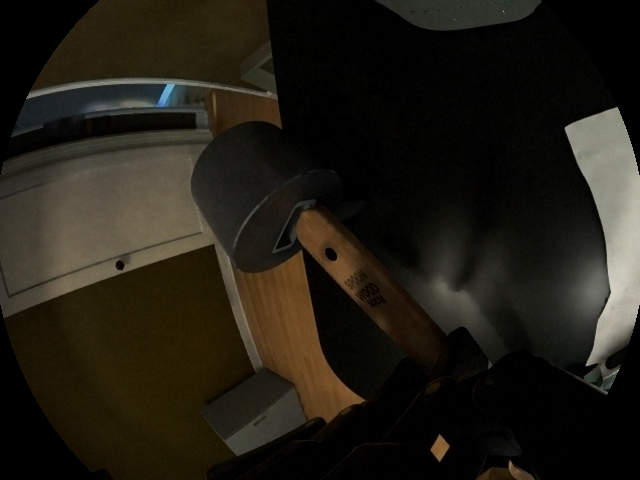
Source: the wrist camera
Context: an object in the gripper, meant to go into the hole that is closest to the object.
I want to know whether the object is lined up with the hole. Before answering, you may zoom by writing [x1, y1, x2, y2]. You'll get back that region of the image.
[280, 180, 500, 400]
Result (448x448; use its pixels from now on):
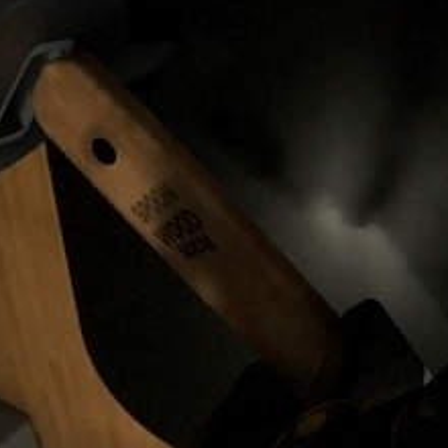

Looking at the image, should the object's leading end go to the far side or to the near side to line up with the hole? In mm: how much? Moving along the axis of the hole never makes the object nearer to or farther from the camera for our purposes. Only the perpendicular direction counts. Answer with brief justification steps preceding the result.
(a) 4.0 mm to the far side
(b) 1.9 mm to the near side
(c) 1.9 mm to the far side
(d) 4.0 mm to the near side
Leading end at [45, 72], hole at [27, 96]
Gap along the axis ≈ 0.7 mm
Pushed straight in, it lands at [43, 70]
Its miss has a component of 8.0 px to the near side
Scale that way ≈ 1.98 px/mm
Offset = 8.0 / 1.98 = 4.0 mm
=> a

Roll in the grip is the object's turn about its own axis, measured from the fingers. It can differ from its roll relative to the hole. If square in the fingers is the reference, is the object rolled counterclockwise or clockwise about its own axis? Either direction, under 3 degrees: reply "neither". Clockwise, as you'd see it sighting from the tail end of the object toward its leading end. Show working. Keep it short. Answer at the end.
Across its leading end, its midline runs from [35, 77] to [56, 67]
Square in the fingers, that would run from [36, 75] to [54, 69]
So it's rolled about 13° counterclockwise
=> Counterclockwise

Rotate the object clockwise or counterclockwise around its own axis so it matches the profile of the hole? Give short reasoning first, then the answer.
Across its leading end, its midline runs from [35, 77] to [56, 67]
Matched to the hole, that would run from [36, 75] to [55, 69]
So it's rolled about 12° counterclockwise
=> Clockwise

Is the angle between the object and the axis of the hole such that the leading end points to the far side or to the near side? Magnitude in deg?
Near side, 6 degrees

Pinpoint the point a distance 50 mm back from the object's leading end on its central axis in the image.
[211, 249]

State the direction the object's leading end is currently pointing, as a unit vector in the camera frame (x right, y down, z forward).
[-0.66, -0.72, 0.21]

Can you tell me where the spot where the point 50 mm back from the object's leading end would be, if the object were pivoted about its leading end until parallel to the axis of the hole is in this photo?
[216, 249]
